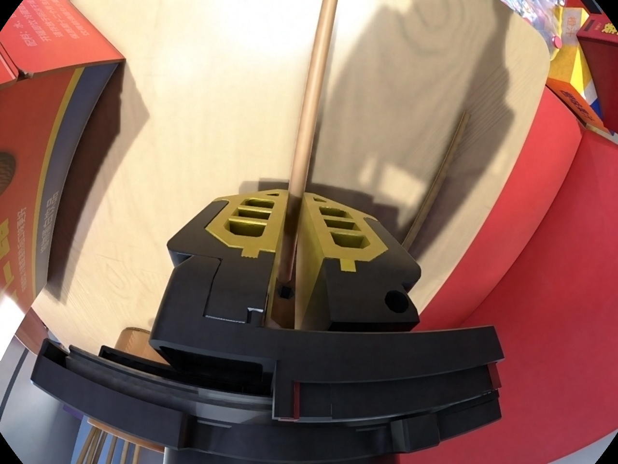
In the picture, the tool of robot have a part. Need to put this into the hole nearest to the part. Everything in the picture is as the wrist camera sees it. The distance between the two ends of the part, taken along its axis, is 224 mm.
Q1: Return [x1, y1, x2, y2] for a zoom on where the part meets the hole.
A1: [240, 230, 340, 330]
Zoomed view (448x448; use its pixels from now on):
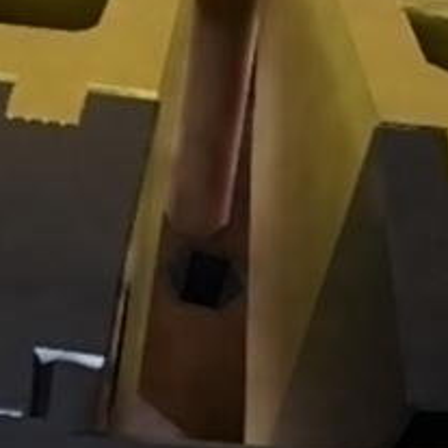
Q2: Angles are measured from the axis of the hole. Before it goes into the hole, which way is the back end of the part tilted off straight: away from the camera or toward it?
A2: The back end is tilted 4° away from the camera.
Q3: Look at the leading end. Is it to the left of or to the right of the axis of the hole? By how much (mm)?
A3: left, 3 mm
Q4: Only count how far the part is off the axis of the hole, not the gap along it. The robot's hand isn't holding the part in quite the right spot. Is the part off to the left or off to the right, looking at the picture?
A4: It's off to the left.
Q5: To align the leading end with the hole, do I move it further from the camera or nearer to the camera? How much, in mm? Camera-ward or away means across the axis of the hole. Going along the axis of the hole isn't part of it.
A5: nearer, 5 mm
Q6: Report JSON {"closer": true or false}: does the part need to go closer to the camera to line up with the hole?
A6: {"closer": true}
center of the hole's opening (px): (205, 279)
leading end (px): (195, 216)
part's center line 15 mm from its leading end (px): (209, 117)
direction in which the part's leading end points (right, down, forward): [-0.16, 0.84, 0.51]
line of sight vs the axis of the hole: 40°
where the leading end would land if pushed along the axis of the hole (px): (189, 242)
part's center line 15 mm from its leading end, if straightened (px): (217, 126)
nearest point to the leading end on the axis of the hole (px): (212, 253)
